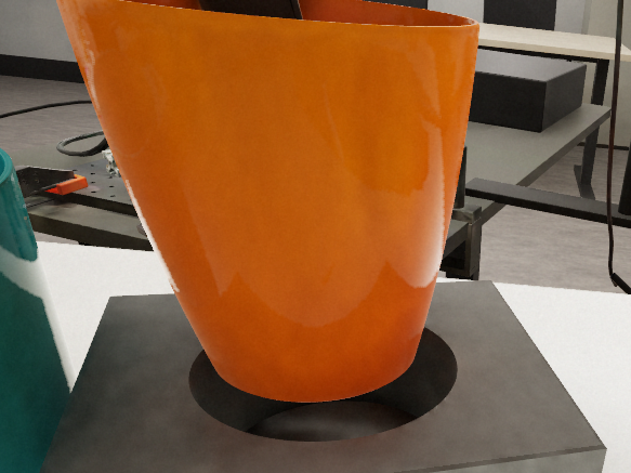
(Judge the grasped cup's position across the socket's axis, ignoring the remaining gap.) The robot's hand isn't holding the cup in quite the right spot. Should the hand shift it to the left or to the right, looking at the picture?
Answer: It should shift it to the right.

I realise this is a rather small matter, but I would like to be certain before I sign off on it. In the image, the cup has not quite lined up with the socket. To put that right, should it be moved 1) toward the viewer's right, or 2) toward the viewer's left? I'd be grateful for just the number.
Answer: 1

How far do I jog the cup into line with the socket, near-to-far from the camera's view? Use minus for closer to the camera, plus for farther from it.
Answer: -4 mm

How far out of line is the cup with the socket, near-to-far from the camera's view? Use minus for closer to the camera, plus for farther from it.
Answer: +4 mm
